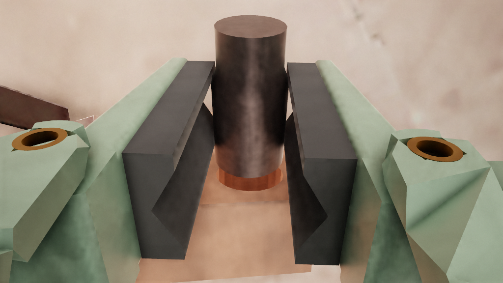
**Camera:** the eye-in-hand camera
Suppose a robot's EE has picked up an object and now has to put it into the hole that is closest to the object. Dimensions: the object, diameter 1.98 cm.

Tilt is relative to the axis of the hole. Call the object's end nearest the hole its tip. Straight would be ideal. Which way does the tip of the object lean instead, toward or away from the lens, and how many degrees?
Away from the lens, 12°
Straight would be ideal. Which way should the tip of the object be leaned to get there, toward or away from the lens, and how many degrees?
Toward the lens, 12°
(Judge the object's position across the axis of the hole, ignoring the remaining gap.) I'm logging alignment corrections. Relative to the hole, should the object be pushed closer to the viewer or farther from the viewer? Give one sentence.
It should be pushed farther from the viewer.
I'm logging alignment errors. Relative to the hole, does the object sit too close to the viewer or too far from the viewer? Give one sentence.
It sits too close to the viewer.
